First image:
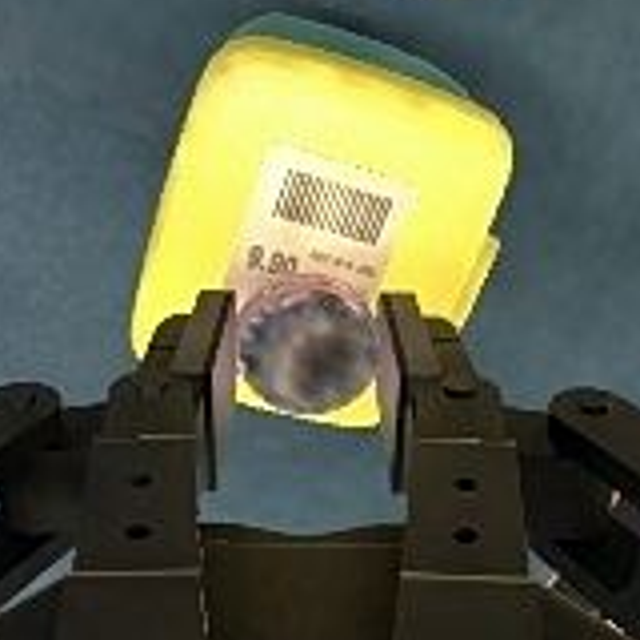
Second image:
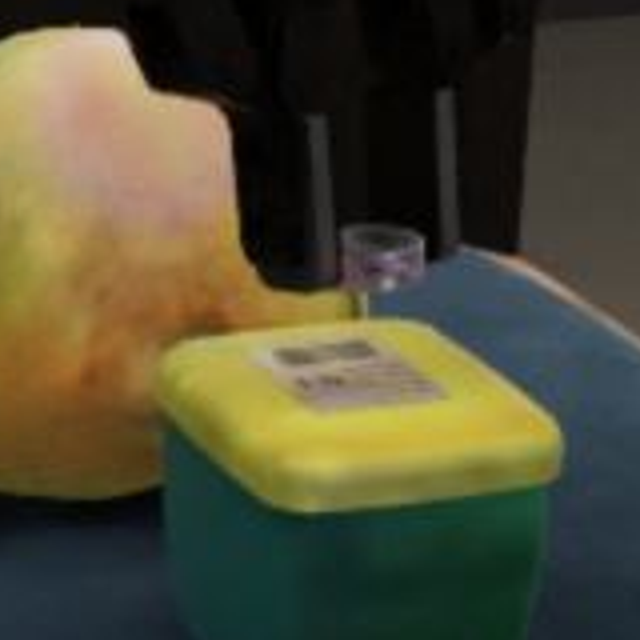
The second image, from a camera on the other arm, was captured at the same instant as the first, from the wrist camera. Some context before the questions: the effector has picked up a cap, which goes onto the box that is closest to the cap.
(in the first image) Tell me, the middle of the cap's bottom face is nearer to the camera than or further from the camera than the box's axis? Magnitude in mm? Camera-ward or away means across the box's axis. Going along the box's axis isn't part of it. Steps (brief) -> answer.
The first image: leading end at (306, 336), box at (311, 271)
The second image: leading end at (359, 276), box at (354, 375)
Let g be the gap along the axis, d the offset away from the first image's camera, and s the offset to the right in the first image
s ≈ -1.3 mm
In the first image it looks 12.8 mm out along the axis: 0.5 g + 0.87 d + 0.01 s = 12.8
In the second image it looks 21.4 mm out along the axis: 0.94 g - 0.24 d + 0.23 s = 21.4
Solving: g = 23.4 mm, d = 1.3 mm
Answer: Further, 1.3 mm
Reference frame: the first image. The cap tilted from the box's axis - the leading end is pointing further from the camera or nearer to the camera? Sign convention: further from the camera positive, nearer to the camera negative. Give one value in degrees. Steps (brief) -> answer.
If it were straight, the cap would be seen about 35° from end-on
It's seen about 30° from end-on
Its rear end leans 35 - 30 = 5° nearer to the camera, so its leading end points further from the camera
Answer: 5
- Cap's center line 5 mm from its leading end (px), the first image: (305, 349)
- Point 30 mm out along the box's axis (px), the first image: (313, 350)
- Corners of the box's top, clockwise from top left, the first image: (229, 79), (498, 165), (377, 422), (146, 361)
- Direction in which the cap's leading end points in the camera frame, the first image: [0.03, -0.30, 0.95]
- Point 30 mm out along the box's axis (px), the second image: (361, 244)
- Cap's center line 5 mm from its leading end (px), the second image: (359, 254)
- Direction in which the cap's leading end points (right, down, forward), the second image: [0.06, 0.88, 0.47]
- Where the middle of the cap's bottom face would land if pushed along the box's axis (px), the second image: (354, 378)
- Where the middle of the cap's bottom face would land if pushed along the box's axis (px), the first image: (306, 276)
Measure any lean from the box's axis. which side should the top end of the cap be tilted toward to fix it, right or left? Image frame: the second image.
right
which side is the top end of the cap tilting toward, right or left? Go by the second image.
left
